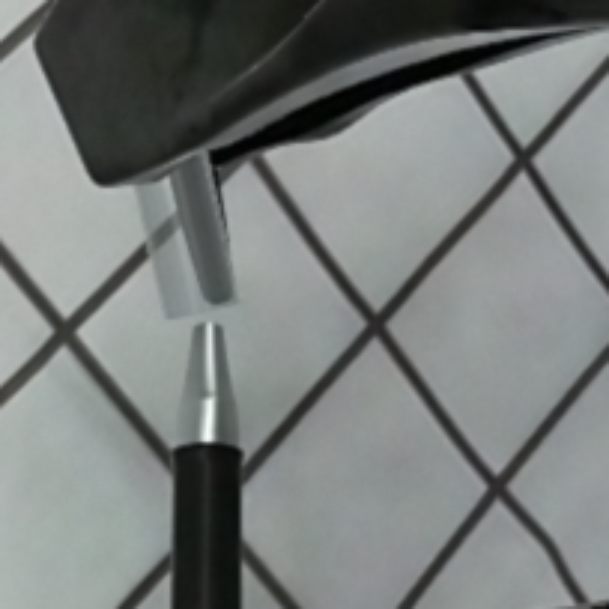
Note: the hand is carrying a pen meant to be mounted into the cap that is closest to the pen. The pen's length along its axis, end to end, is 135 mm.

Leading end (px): (208, 325)
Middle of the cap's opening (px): (202, 312)
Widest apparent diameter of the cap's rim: 73 px
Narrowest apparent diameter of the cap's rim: 1 px
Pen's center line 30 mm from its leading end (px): (206, 575)
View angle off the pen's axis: 71.8 degrees
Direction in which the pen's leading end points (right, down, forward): [0.02, -0.97, 0.25]
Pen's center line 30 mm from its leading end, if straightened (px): (264, 570)
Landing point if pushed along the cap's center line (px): (204, 312)
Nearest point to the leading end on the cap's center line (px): (205, 324)
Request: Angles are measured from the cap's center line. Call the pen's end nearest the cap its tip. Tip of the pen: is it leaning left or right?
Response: Right.
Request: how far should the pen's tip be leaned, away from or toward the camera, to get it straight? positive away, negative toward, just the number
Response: -19.7°
